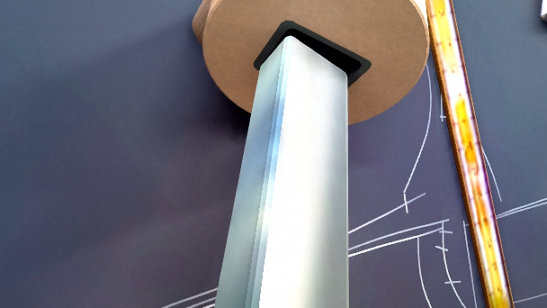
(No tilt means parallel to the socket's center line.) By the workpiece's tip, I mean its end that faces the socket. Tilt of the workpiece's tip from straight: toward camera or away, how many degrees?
Away, 8°
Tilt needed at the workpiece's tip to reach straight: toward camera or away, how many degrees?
Toward, 8°
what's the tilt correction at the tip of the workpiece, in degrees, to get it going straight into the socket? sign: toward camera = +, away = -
+8°
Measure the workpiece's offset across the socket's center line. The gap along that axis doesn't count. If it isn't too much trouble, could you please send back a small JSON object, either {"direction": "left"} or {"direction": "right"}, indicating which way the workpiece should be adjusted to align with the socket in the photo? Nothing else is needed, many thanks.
{"direction": "right"}
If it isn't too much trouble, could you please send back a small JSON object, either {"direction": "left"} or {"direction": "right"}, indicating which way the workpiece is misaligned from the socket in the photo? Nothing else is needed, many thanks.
{"direction": "left"}
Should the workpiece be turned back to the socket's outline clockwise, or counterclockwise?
counterclockwise
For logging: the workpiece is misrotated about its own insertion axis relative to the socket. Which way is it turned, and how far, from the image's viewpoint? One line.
clockwise 6 degrees
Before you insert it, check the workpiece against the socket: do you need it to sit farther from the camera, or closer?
Farther
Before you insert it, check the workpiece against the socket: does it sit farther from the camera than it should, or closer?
Closer
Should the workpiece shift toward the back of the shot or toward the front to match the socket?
Toward the back
